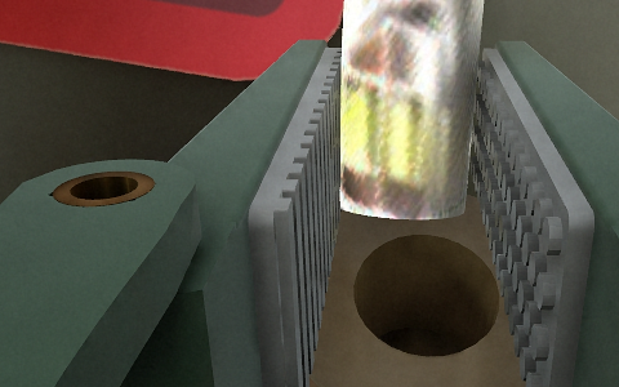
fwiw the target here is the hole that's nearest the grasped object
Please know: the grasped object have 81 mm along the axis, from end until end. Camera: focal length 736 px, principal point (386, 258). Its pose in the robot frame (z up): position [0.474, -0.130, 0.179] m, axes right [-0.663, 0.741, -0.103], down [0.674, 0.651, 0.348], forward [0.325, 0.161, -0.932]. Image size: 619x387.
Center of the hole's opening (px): (426, 291)
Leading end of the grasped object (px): (399, 207)
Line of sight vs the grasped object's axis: 81°
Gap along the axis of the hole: 22.4 mm
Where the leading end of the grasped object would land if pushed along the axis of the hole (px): (394, 291)
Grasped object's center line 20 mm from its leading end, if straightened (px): (406, 108)
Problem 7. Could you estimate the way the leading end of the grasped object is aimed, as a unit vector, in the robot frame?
[0.77, 0.63, 0.13]
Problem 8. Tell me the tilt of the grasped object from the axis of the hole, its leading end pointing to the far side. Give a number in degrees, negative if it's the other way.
-38
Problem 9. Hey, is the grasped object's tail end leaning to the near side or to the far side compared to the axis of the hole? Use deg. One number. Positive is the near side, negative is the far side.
-38
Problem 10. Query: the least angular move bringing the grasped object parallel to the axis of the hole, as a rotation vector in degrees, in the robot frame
[-24, 30, -3]
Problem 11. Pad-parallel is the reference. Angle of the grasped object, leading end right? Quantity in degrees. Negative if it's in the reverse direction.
-3
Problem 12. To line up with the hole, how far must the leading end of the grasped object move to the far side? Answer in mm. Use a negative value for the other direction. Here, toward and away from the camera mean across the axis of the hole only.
+0.7
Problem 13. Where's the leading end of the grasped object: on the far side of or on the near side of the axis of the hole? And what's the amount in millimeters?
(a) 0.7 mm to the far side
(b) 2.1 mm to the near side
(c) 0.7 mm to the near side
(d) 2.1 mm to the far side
c
